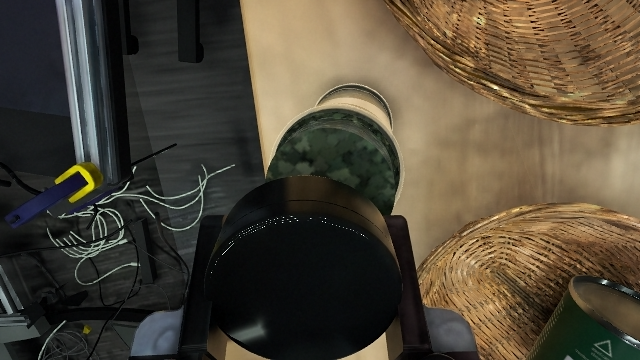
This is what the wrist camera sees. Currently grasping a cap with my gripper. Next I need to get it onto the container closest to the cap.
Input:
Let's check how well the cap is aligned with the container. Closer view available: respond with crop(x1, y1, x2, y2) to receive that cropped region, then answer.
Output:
crop(160, 40, 480, 360)
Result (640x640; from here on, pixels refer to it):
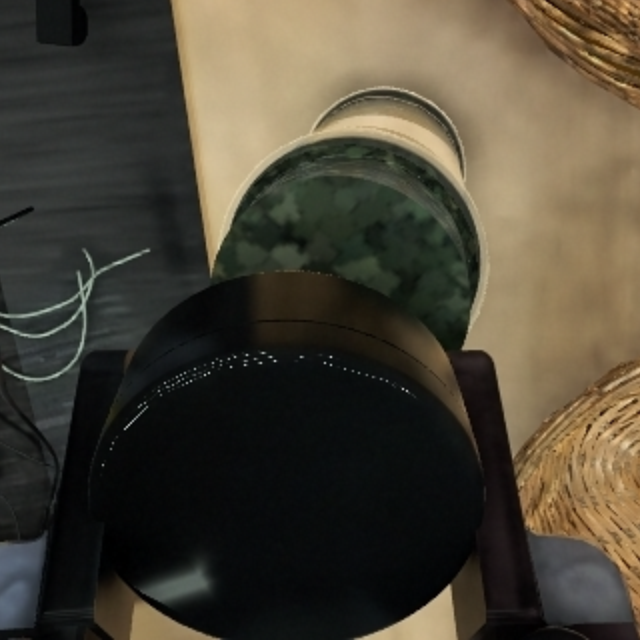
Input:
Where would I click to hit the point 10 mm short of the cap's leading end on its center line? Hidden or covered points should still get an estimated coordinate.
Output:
(289, 466)
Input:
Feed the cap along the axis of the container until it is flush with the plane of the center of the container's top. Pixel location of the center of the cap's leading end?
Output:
(305, 380)
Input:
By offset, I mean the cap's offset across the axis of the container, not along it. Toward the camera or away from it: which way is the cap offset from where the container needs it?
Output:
Away
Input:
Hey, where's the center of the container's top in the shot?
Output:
(337, 305)
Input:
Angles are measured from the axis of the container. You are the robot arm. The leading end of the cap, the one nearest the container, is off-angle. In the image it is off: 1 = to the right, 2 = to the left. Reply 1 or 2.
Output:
2
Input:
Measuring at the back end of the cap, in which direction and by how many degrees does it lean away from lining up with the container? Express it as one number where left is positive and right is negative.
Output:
-11°
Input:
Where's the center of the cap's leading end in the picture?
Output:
(291, 421)
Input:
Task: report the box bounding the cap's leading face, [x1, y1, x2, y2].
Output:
[120, 270, 460, 544]
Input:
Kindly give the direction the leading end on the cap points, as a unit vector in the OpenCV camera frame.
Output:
[-0.01, -0.45, 0.90]
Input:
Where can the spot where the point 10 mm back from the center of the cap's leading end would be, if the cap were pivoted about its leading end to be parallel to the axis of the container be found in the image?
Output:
(278, 458)
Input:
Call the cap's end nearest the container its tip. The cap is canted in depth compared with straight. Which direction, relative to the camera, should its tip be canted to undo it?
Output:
Away from the camera
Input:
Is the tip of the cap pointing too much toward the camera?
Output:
Yes
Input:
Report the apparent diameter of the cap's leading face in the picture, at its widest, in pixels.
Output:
339 px
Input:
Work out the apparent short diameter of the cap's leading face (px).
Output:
274 px
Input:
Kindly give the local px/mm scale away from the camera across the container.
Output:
5.9
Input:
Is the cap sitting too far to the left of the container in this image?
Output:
Yes
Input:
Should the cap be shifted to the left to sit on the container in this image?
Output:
No
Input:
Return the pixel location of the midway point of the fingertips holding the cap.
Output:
(292, 361)
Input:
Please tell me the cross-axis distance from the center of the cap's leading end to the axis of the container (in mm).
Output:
14.4 mm
